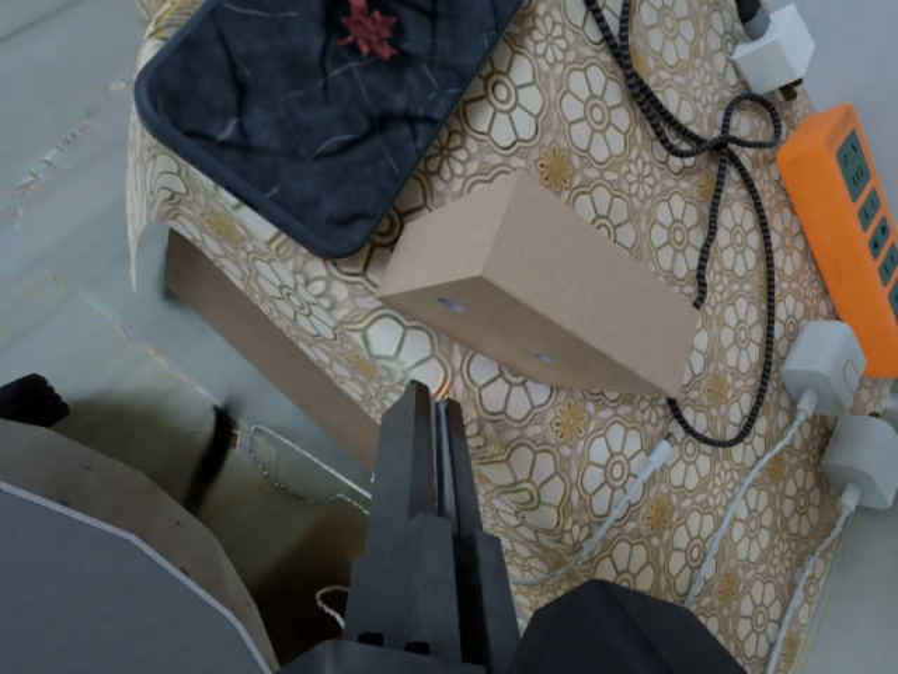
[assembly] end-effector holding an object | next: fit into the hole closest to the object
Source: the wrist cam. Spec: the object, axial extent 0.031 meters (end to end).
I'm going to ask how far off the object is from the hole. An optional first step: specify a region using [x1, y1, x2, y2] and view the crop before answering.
[380, 270, 530, 420]
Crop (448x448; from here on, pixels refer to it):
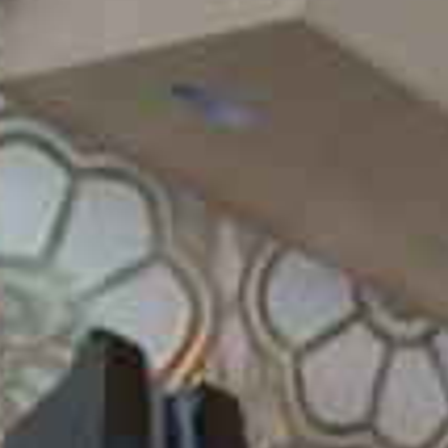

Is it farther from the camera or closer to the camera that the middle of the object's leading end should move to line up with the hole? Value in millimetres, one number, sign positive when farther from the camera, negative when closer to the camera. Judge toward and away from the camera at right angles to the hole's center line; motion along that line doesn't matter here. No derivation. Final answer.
-3.5

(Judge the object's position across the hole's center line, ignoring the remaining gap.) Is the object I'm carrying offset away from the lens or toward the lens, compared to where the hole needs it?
It's offset away from the lens.

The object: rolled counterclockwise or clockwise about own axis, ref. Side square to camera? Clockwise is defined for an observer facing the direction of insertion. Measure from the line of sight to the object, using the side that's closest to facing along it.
clockwise

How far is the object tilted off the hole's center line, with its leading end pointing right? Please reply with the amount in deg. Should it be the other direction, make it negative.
1.2
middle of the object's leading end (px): (119, 335)
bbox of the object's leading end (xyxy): [87, 321, 149, 349]
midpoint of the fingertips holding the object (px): (121, 423)
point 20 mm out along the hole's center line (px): (136, 291)
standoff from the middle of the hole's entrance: 24.1 mm
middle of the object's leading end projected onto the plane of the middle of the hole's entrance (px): (206, 113)
